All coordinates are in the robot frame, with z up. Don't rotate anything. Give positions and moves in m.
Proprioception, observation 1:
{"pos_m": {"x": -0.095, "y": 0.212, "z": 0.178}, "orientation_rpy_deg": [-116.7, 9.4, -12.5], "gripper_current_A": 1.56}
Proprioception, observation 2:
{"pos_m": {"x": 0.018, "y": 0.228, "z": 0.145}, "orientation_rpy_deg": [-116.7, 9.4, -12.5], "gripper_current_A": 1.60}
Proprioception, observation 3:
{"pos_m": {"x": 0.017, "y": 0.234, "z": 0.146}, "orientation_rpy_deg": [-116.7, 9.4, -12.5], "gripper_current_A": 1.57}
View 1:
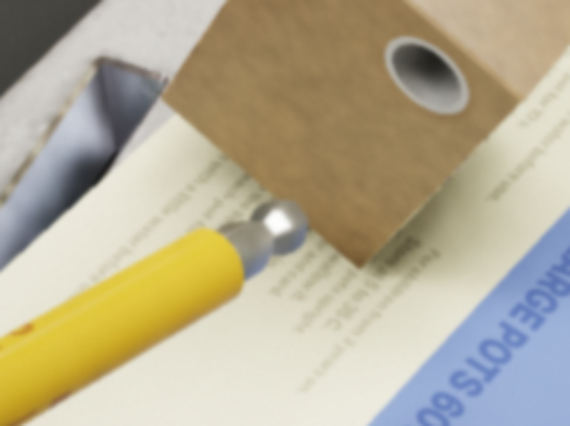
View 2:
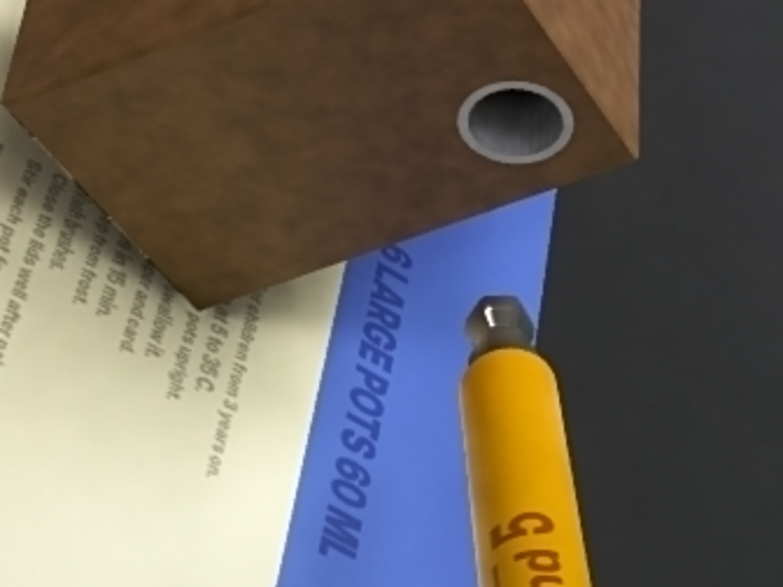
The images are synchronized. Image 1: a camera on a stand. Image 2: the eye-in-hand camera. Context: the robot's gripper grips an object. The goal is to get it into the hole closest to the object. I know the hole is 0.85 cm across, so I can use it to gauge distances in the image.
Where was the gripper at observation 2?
{"x": 0.018, "y": 0.228, "z": 0.145}
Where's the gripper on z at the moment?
0.146 m
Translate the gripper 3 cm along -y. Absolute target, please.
{"x": 0.017, "y": 0.204, "z": 0.146}
